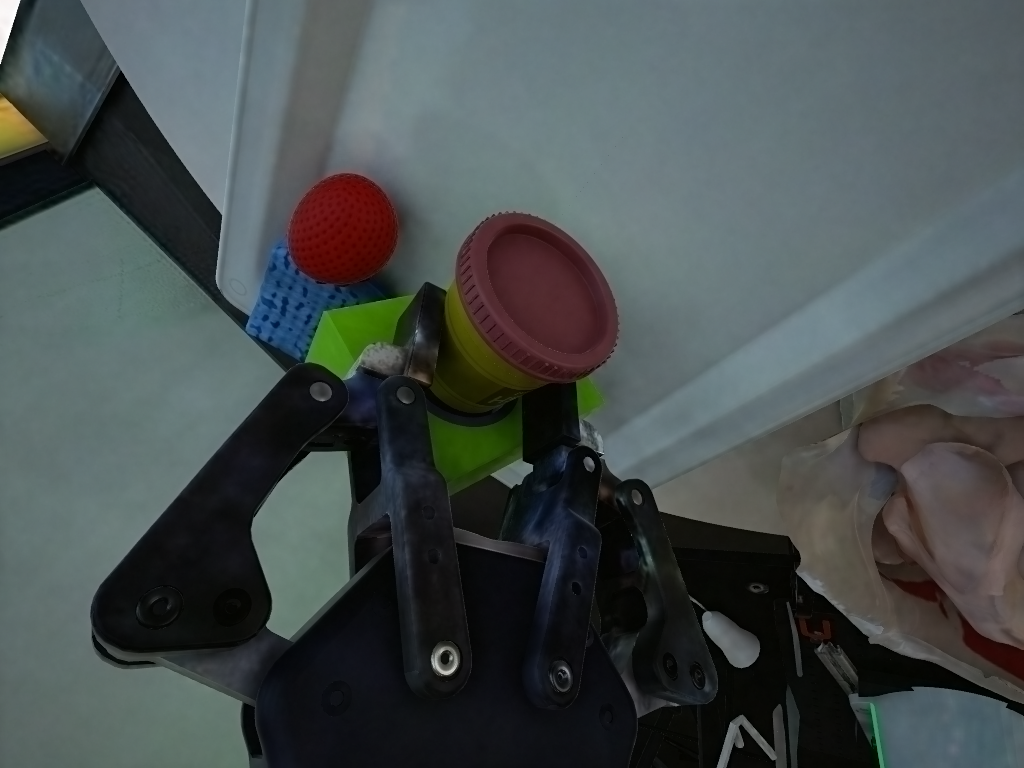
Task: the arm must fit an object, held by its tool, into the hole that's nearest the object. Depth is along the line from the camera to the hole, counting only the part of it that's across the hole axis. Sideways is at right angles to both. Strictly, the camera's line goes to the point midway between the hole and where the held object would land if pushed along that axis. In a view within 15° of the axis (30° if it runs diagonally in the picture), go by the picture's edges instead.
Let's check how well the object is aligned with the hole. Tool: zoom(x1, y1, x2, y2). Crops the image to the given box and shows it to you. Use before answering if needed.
zoom(350, 200, 630, 480)
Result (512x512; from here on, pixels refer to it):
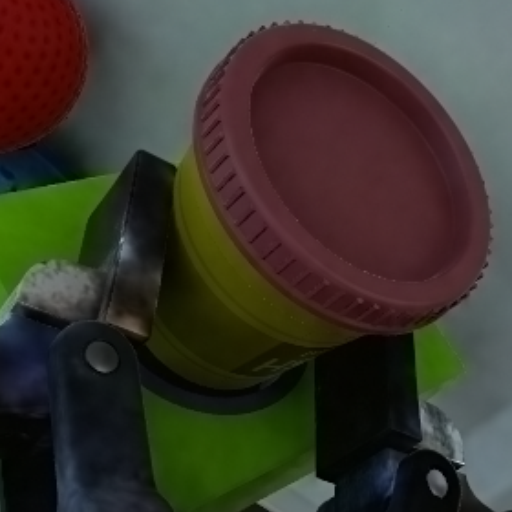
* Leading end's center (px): (210, 302)
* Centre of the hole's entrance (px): (202, 299)
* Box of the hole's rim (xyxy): [96, 210, 296, 396]
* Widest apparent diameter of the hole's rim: 220 px
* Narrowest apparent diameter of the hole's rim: 163 px
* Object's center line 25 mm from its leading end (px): (279, 239)
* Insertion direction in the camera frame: [-0.49, 0.49, 0.72]
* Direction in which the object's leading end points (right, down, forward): [-0.54, 0.40, 0.74]
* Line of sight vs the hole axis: 42°
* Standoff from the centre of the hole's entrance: 2.9 mm
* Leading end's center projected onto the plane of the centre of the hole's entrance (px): (204, 309)

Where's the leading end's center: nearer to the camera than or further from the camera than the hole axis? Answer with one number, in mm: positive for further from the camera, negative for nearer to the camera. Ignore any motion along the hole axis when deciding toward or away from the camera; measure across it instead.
-1.7

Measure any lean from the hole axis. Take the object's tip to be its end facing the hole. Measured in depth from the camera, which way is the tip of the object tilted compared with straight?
Away from the camera
